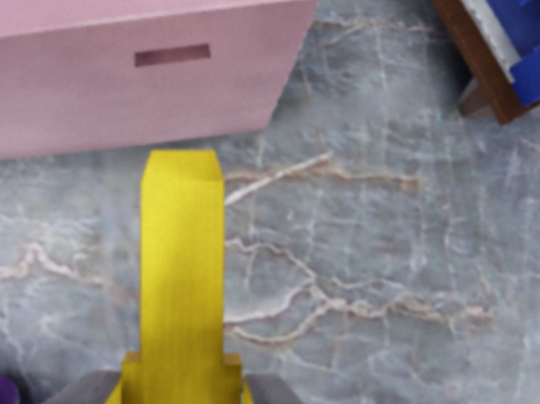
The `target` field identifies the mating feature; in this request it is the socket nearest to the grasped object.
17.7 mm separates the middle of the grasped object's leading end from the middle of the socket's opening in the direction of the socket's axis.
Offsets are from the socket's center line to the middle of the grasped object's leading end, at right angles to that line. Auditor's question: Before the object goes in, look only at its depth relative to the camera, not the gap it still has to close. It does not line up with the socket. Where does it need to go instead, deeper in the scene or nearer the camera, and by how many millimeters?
Deeper in the scene, 4 mm
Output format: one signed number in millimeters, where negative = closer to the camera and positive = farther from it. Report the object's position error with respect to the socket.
-4
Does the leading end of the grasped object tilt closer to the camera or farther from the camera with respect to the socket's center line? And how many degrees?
8° closer
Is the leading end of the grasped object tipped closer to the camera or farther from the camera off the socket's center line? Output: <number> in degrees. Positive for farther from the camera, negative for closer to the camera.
-8
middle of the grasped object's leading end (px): (183, 150)
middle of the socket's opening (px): (171, 55)
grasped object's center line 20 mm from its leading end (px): (182, 274)
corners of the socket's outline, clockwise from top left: (130, 53), (210, 43), (210, 57), (135, 67)
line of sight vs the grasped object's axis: 87°
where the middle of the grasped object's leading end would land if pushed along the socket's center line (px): (170, 47)
